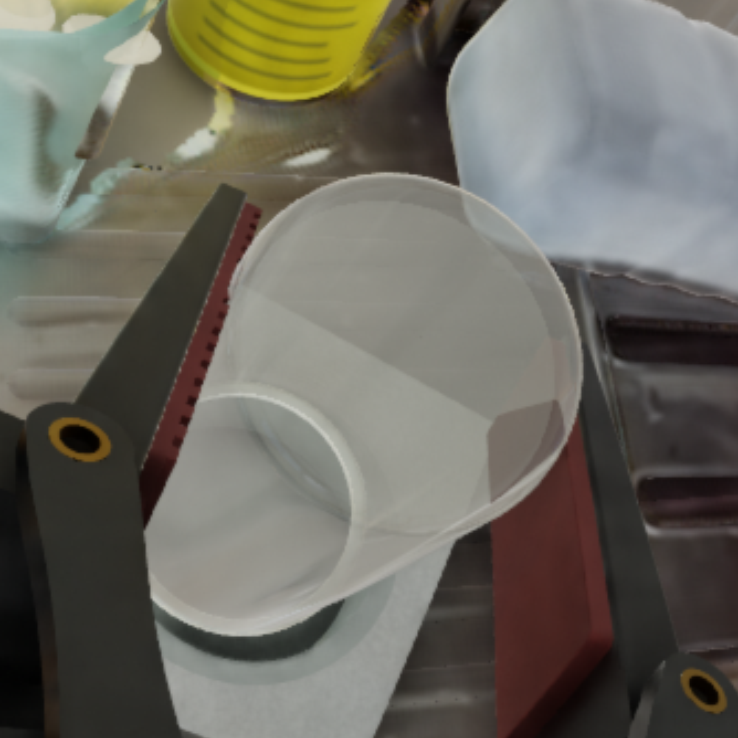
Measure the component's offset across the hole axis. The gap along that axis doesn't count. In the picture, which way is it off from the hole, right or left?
left
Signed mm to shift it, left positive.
-4 mm
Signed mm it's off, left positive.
4 mm
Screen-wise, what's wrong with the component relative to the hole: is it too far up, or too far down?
It's too far up on the screen.
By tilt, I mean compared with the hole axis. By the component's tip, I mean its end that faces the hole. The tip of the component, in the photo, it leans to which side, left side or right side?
right
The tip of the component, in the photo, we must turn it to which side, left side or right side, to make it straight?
left
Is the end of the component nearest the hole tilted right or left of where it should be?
right
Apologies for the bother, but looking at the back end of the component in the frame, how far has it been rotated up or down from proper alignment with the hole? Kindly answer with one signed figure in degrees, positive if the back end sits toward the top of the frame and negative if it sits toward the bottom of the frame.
-7.1°
